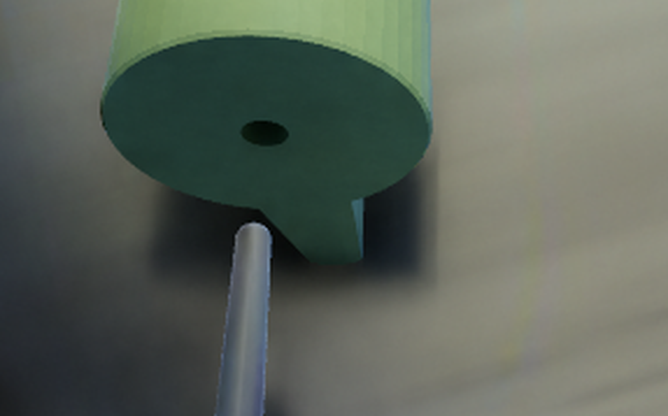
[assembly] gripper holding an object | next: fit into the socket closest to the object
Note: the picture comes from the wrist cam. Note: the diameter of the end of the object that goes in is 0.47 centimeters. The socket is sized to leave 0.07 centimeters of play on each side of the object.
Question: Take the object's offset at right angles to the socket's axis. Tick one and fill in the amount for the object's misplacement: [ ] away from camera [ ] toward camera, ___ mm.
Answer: Toward camera, 9 mm
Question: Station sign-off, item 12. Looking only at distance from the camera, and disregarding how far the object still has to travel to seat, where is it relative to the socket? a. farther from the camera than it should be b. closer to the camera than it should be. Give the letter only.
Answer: b
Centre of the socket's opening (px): (264, 133)
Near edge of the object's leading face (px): (255, 217)
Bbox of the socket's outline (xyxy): [240, 120, 288, 146]
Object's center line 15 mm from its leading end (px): (244, 352)
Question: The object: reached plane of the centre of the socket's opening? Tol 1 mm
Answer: No
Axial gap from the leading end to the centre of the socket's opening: 18 mm
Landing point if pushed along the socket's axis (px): (265, 93)
